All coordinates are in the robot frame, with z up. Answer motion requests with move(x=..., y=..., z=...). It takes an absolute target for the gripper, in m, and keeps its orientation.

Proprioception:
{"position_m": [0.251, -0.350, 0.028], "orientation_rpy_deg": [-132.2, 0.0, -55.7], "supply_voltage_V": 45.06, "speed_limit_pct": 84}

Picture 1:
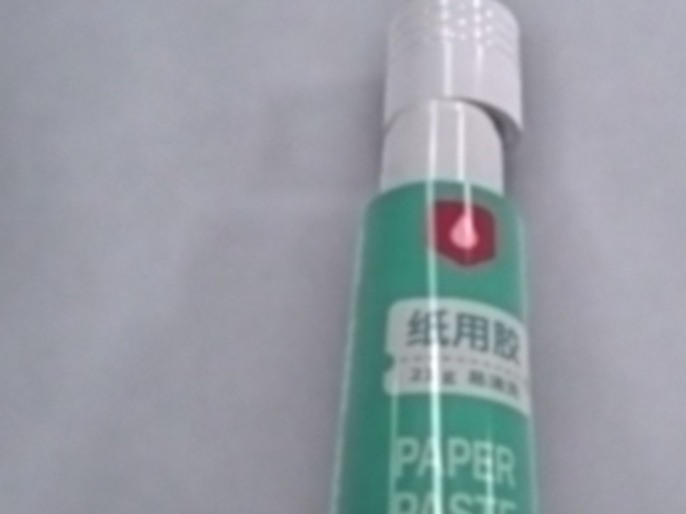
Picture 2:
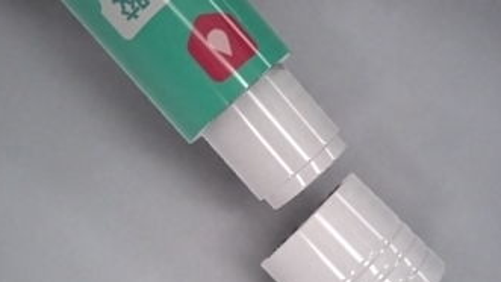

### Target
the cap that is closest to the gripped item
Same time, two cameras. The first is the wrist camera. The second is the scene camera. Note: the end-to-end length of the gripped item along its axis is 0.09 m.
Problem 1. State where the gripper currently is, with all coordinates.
[0.251, -0.350, 0.028]
